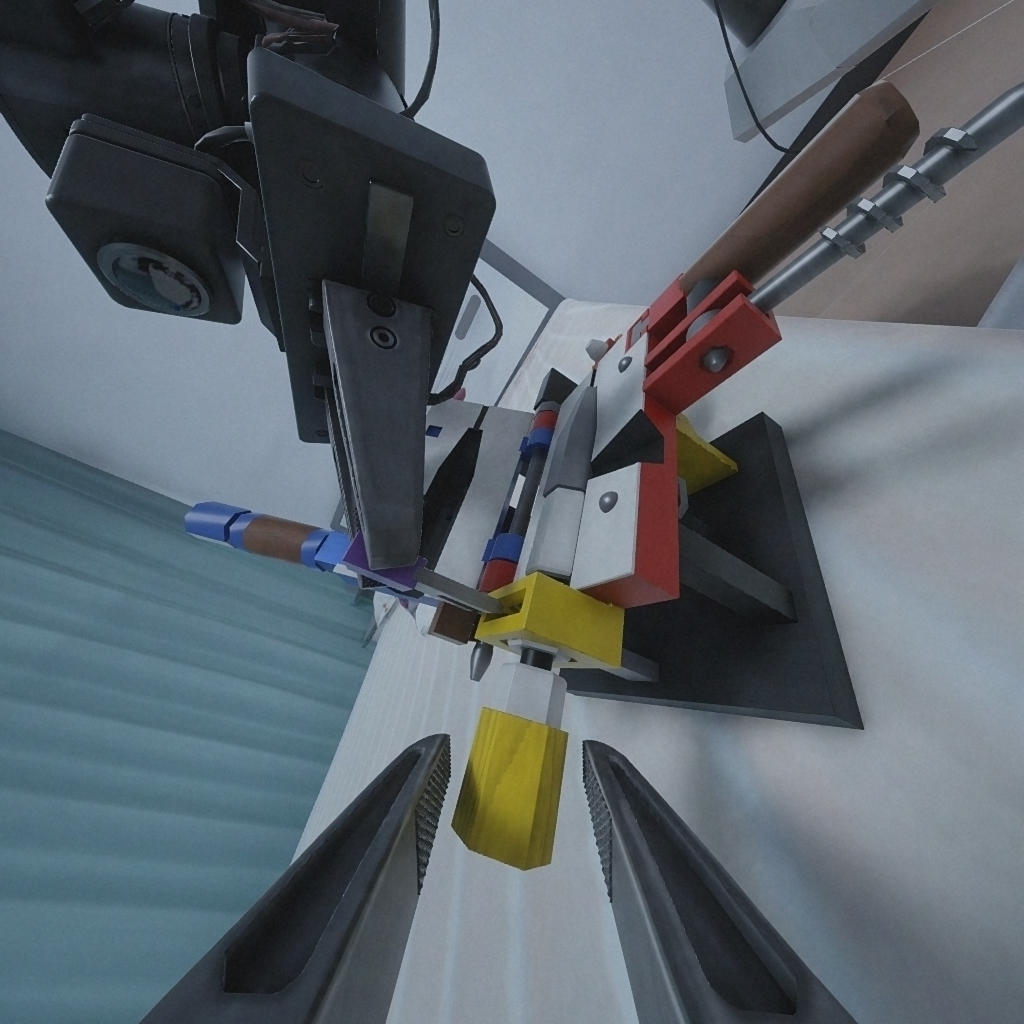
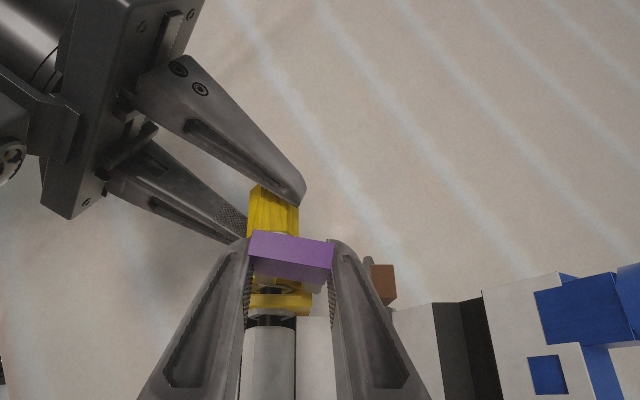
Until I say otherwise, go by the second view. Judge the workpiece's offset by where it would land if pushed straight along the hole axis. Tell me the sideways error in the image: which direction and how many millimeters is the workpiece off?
Right, 6.9 mm
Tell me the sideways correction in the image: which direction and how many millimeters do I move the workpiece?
Left, 6.9 mm
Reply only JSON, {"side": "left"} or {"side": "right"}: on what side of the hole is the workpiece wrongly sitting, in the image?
{"side": "right"}
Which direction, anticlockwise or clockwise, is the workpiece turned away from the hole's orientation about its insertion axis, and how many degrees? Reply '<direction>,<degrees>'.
clockwise,10
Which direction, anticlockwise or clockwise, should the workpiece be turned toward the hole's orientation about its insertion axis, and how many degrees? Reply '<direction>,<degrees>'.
anticlockwise,10
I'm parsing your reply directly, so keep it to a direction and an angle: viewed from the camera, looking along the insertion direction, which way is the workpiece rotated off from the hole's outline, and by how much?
clockwise 10°
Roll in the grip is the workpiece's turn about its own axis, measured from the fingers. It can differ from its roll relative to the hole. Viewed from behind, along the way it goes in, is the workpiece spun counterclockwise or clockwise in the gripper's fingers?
clockwise
